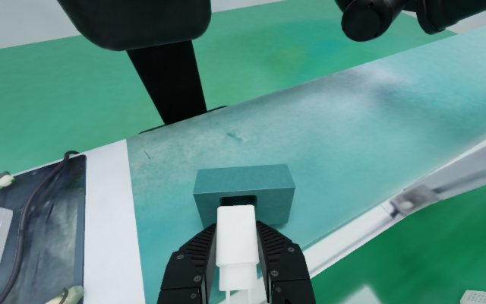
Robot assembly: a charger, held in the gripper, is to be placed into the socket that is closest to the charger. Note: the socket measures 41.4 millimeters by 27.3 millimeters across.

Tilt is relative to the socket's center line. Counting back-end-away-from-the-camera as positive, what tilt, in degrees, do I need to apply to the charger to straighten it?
-18 degrees

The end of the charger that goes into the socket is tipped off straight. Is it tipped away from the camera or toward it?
toward

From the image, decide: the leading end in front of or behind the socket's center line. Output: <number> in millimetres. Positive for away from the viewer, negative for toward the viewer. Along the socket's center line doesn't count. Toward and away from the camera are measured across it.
+2.9

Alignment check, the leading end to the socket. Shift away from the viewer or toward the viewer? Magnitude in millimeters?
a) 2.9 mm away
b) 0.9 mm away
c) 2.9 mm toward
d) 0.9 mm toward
c

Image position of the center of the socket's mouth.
(238, 203)

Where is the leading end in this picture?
(236, 208)

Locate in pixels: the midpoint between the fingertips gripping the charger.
(236, 234)

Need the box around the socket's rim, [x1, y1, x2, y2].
[218, 194, 257, 212]

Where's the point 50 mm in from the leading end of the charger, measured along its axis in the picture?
(237, 262)

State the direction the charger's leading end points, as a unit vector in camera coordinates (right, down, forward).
[-0.06, -0.81, 0.58]

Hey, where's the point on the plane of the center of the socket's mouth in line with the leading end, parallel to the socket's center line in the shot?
(235, 205)

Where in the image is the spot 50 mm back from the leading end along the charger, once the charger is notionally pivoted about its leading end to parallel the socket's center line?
(237, 257)
